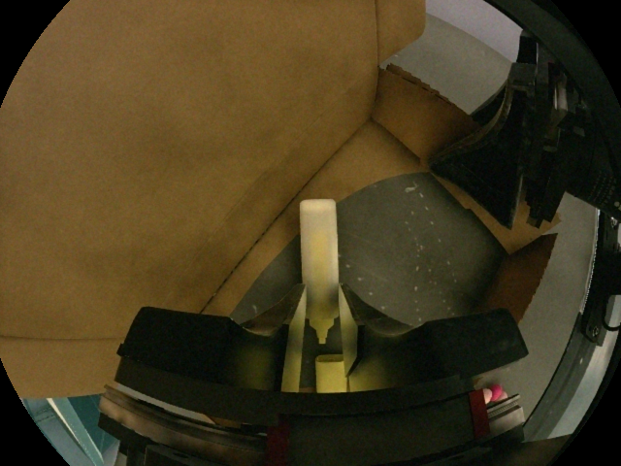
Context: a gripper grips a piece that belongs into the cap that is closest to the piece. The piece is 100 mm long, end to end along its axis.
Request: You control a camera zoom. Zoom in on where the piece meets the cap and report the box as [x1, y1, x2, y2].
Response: [280, 290, 380, 390]
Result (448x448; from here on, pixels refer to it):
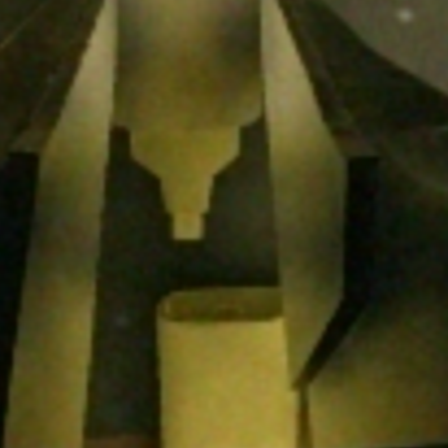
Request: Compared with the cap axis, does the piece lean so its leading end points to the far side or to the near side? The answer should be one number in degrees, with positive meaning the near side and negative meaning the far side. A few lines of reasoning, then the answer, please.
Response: If it were straight, the piece would be seen about 70° from end-on
It's seen about 59° from end-on
Its tail end leans 70 - 59 = 11° to the near side, so its leading end points to the far side
Answer: -11
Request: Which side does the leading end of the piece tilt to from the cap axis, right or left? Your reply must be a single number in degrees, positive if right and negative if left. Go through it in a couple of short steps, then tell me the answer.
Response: Leading end at (187, 236)
30 mm back along its center line: (183, 67)
If it were straight, that would be at (181, 57)
The difference has a component of 1.8 px right
At about 6.54 px/mm, that's 1.8 / 6.54 = 0.3 mm
Its tail end leans asin(0.3 / 30) = 1° that way, so its leading end points left
Answer: -1
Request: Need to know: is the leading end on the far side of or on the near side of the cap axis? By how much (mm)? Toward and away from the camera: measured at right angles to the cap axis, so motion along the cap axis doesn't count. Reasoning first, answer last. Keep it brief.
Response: Leading end at (187, 236), cap at (228, 305)
Gap along the axis ≈ 15.3 mm
Pushed straight in, it lands at (190, 321)
Its miss has a component of 15.2 px to the near side
Scale that way ≈ 2.33 px/mm
Offset = 15.2 / 2.33 = 6.5 mm
Answer: near side, 6.5 mm
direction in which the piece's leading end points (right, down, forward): [0.04, 1.00, 0.06]
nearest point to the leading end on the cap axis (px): (226, 222)
